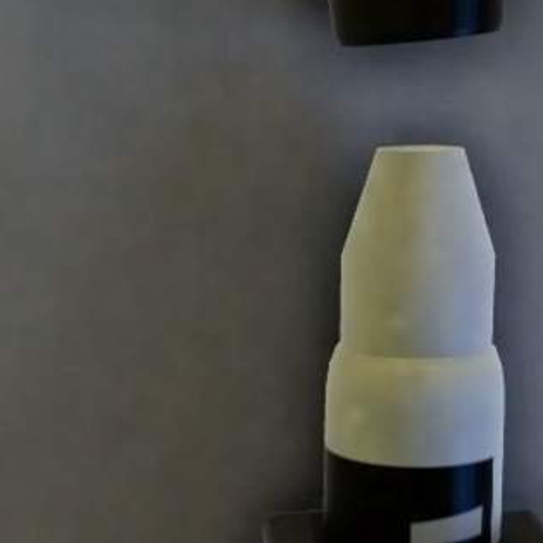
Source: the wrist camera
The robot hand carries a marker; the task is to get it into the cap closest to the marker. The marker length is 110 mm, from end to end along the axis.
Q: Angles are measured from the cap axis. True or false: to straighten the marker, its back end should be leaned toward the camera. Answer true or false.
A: false
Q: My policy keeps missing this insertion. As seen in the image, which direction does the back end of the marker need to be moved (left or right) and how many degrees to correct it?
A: Right, 4 degrees
